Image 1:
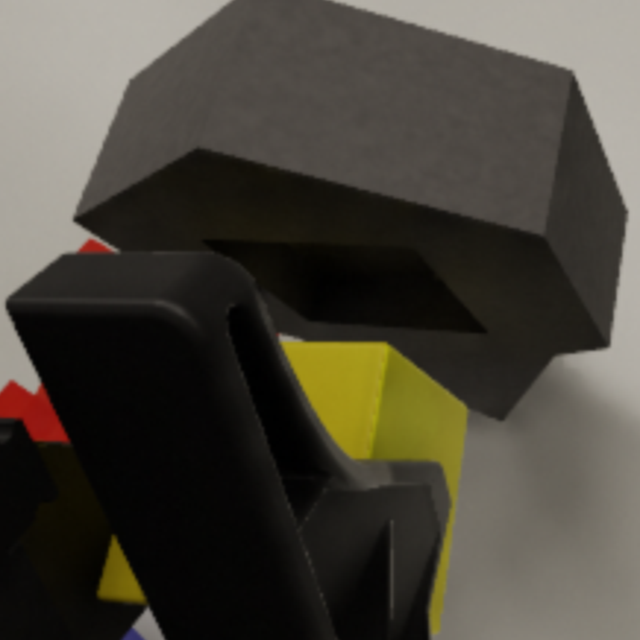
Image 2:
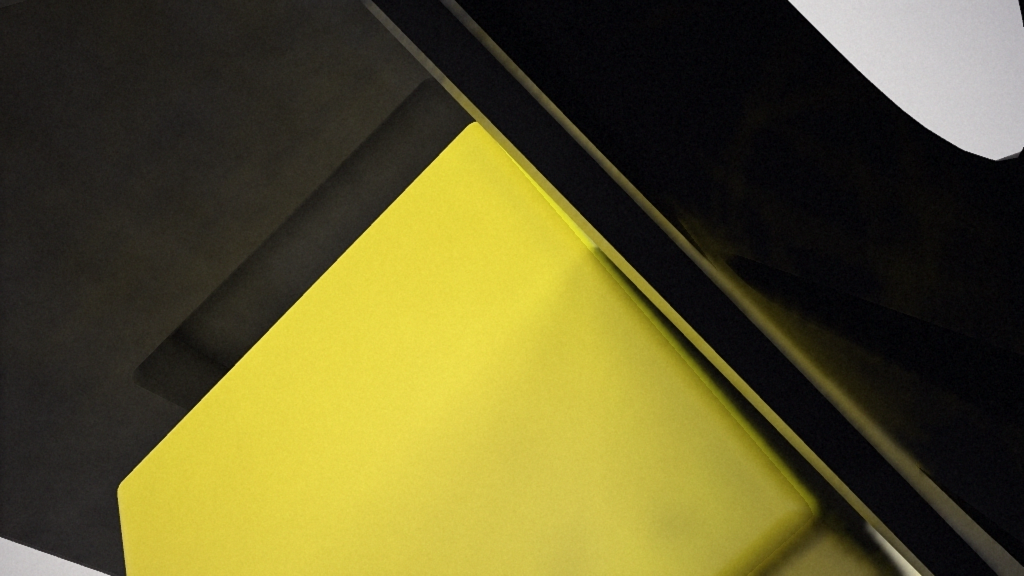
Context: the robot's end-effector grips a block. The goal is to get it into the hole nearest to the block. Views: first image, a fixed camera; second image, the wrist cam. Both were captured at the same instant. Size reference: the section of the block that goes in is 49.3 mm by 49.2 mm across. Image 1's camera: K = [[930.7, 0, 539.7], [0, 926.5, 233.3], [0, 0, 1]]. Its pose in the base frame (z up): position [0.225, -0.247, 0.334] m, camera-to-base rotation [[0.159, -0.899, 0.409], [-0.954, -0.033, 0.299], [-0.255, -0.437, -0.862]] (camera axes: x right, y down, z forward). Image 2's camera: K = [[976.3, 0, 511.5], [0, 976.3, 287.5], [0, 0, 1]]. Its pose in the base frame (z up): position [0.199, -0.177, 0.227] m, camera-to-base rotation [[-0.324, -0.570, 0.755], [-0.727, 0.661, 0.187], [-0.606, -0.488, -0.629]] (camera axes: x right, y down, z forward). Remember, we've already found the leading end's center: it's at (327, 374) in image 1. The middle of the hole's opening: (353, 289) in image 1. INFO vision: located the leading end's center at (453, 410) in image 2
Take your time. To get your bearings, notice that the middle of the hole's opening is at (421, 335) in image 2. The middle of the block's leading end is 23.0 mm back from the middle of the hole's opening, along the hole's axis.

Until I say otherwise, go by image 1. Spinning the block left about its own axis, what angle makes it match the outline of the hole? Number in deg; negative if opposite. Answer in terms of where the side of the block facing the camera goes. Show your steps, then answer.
Across its leading end, its midline runs from (228, 372) to (433, 376)
Matched to the hole, that would run from (229, 372) to (433, 376)
So it's rolled about 1° right
So: 1
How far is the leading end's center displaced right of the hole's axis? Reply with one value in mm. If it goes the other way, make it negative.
-0.7
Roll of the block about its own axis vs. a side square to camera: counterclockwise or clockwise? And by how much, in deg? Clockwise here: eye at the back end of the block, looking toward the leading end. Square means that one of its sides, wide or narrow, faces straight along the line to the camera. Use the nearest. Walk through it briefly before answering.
Across its leading end, its midline runs from (228, 372) to (433, 376)
Square to the camera, that would run from (210, 356) to (439, 391)
So it's rolled about 29° counterclockwise
So: 29° counterclockwise
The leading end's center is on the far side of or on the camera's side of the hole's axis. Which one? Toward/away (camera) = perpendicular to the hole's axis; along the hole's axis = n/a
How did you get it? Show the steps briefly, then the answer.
Image 1: leading end at (327, 374), hole at (353, 289)
Image 2: leading end at (453, 410), hole at (421, 335)
Let g be the gap along the axis, d the offset away from image 1's camera, and s the offset to the right in image 1
s ≈ -0.7 mm
In image 1 it looks 19.2 mm out along the axis: 0.95 g + 0.32 d = 19.2
In image 2 it looks 8.8 mm out along the axis: 0.66 g + 0.75 d + 0.06 s = 8.8
Solving: g = 23.1 mm, d = -8.5 mm
So: camera's side
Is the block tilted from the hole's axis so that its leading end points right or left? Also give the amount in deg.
4° left
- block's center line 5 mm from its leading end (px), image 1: (323, 397)
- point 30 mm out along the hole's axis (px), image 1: (320, 413)
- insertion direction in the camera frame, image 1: [0.16, -0.90, 0.41]
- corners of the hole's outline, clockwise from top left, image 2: (123, 378), (432, 72), (671, 298), (414, 523)
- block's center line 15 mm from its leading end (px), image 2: (506, 509)
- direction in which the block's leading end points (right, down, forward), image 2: [-0.38, -0.54, 0.75]
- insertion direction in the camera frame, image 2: [-0.32, -0.57, 0.75]
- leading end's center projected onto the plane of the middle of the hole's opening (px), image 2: (401, 288)
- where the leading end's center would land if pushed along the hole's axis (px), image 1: (353, 277)
